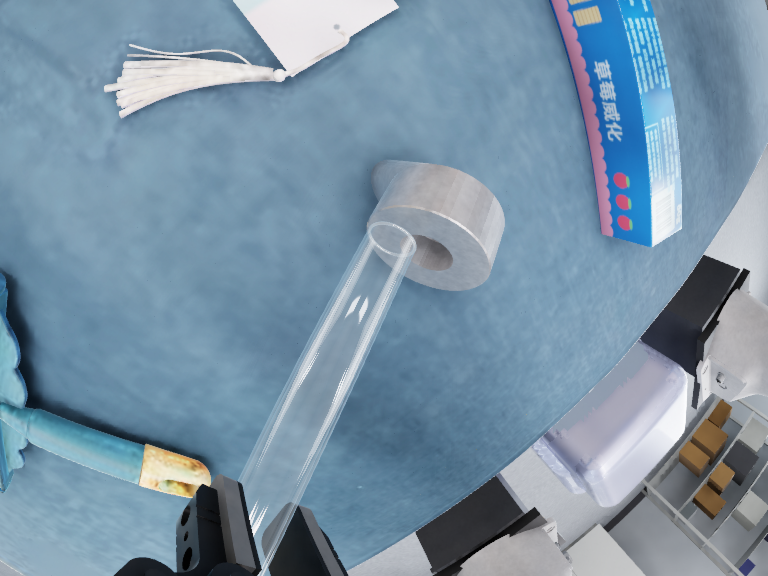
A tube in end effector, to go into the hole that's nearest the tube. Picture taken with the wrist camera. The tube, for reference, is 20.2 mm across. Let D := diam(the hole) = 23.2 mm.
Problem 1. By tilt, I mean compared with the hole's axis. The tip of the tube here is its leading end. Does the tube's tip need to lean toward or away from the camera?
It needs to lean toward the camera.
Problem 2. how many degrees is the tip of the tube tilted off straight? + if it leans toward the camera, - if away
-2°
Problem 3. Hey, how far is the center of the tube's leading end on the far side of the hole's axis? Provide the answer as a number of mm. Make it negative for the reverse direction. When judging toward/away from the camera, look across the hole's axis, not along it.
-7
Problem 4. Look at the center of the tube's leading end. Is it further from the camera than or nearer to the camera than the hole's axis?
Nearer
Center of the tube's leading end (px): [392, 238]
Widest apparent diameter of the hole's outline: 56 px
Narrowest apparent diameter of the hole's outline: 30 px
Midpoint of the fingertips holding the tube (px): [254, 525]
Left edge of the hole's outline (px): [400, 241]
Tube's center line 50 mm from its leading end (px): [336, 352]
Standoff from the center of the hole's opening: 5 mm
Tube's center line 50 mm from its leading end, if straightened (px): [334, 352]
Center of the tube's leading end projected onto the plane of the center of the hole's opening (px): [397, 229]
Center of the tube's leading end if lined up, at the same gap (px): [421, 263]
